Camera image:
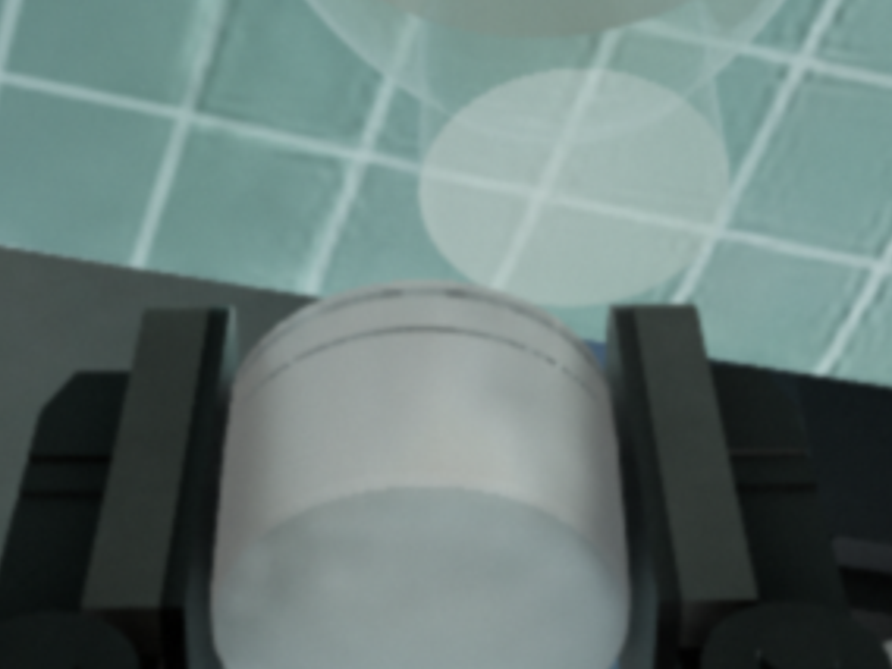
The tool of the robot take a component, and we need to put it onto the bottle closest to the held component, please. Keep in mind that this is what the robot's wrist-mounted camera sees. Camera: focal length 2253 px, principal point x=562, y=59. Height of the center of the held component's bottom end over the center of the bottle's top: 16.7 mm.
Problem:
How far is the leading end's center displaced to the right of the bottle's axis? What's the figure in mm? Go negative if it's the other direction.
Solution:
-13
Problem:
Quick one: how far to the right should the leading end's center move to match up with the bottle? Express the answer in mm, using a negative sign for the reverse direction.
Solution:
13
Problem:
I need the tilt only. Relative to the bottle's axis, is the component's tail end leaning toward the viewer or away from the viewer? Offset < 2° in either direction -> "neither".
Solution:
neither
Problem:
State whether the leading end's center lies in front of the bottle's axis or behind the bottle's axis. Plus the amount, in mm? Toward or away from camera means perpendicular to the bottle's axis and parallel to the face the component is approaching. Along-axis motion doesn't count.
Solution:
behind, 9 mm
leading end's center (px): x=421, y=419
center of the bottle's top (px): x=574, y=192
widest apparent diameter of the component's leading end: 385 px
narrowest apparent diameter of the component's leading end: 269 px
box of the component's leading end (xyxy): [228, 277, 612, 548]
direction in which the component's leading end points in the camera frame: [-0.05, -0.60, 0.80]
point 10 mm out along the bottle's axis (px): x=581, y=273
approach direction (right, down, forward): [-0.05, -0.60, 0.80]
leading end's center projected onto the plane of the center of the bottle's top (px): x=422, y=278
